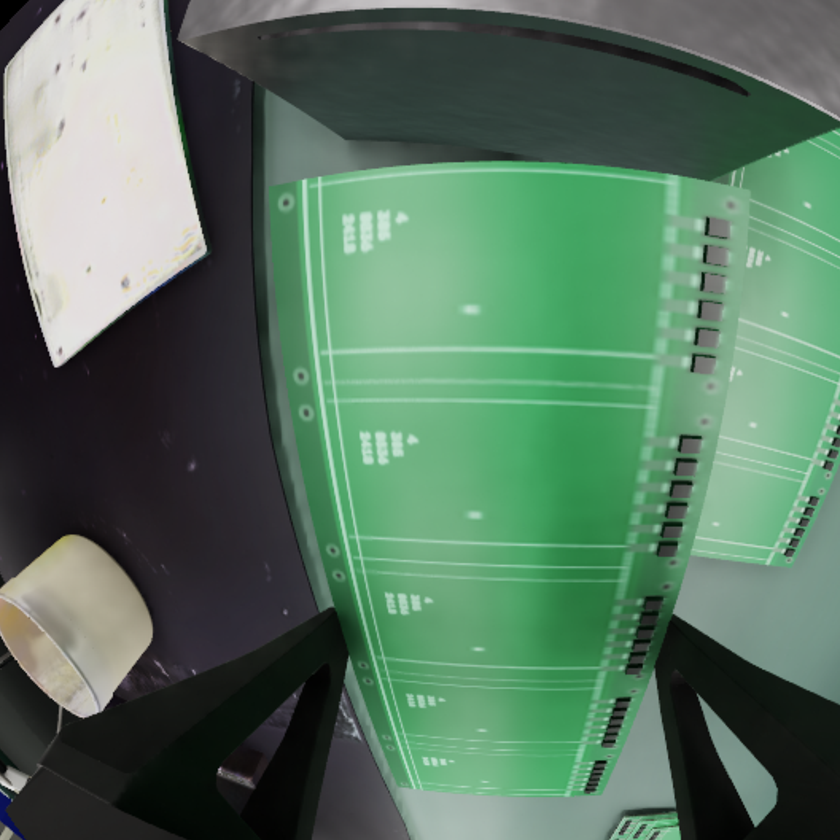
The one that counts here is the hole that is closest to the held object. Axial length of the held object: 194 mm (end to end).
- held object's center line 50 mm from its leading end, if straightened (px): [455, 455]
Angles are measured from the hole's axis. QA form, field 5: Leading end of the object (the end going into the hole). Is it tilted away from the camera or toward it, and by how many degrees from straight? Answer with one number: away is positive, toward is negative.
-3°
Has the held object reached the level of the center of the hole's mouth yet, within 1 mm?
no
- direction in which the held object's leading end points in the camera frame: [0.01, -0.87, -0.49]
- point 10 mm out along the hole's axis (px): [482, 81]
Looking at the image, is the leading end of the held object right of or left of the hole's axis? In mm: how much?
right, 5.9 mm
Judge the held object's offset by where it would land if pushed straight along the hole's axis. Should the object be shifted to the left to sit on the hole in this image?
Yes
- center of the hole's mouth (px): [494, 30]
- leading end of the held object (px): [505, 162]
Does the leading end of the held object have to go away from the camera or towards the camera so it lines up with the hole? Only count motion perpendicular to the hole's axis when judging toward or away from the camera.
towards
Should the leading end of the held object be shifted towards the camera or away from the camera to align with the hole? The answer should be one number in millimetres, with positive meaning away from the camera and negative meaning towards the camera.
-3.9
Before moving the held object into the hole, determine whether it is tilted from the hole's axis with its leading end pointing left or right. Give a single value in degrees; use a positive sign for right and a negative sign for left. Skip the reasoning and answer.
-10
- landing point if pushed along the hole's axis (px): [529, 47]
